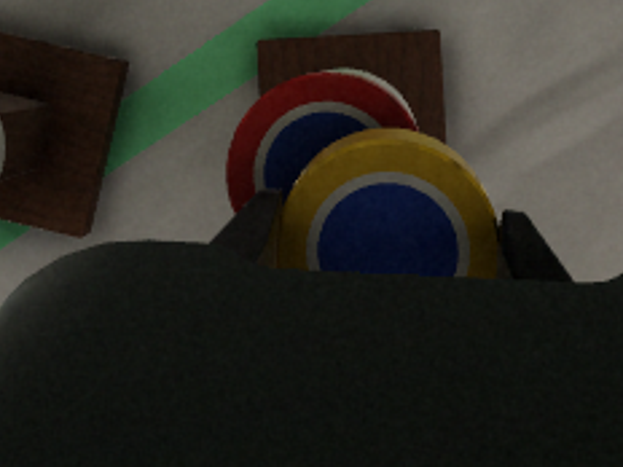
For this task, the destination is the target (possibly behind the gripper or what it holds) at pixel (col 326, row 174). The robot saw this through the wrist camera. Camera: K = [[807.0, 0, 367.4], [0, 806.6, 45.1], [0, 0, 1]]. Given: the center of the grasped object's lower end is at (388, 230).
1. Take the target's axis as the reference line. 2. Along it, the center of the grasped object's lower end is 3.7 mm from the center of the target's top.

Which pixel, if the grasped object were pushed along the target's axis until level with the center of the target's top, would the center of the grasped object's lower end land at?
(388, 226)
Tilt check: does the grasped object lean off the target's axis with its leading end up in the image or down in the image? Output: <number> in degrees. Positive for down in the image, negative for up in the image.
-4
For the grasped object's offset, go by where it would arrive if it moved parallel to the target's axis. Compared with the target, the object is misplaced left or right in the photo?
Right
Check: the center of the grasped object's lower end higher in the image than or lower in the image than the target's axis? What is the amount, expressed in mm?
10 mm lower
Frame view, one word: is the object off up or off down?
down
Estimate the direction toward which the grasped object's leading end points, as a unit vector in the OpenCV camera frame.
[0.03, -0.07, 1.00]
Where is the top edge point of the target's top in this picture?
(326, 72)
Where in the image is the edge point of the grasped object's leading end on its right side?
(493, 231)
